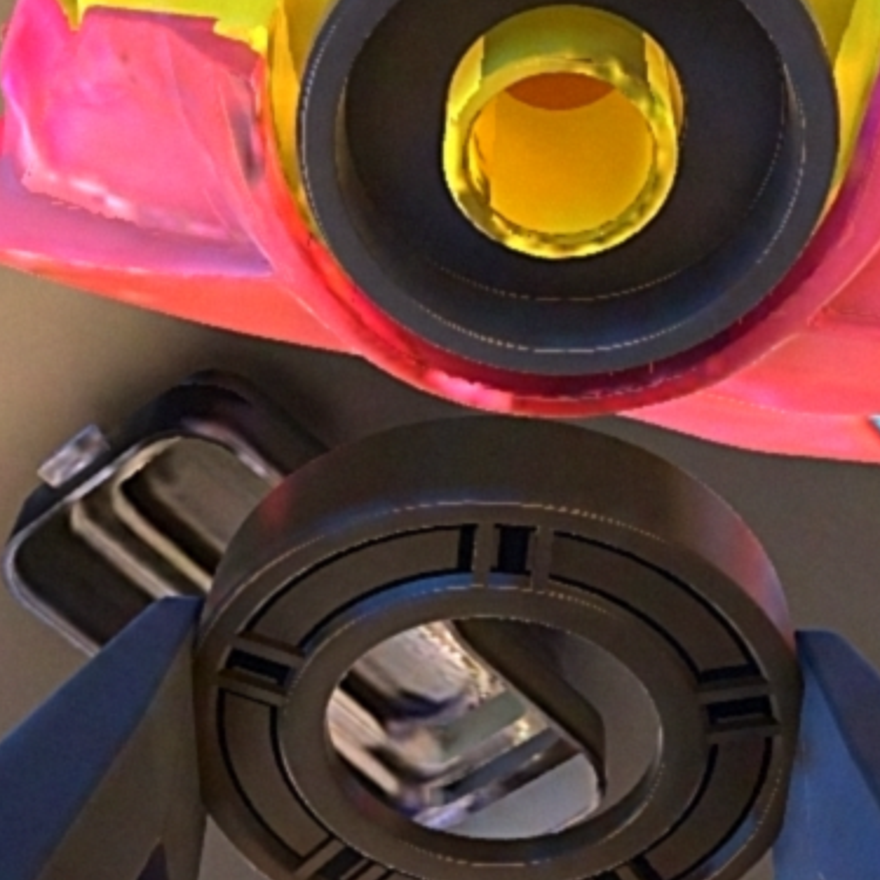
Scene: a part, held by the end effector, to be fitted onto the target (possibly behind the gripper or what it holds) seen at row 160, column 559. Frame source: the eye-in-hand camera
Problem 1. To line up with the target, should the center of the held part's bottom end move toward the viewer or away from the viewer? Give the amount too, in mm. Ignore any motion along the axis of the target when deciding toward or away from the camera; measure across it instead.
12.7 mm toward

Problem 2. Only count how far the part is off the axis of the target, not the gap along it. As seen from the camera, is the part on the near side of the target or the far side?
far

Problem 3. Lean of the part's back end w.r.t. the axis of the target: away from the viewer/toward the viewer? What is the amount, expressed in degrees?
1.0° toward

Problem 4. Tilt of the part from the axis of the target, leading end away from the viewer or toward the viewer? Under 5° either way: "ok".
ok

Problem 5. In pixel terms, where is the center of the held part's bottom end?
(496, 650)

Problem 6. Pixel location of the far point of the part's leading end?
(495, 851)

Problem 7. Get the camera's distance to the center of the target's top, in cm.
14.1 cm

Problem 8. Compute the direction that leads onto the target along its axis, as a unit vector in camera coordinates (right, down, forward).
[0.05, -0.50, 0.86]

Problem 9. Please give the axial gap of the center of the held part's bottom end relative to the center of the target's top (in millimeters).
45.5

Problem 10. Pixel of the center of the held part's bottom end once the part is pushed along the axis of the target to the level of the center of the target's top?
(510, 285)

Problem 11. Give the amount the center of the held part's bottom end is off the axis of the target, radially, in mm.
13.4
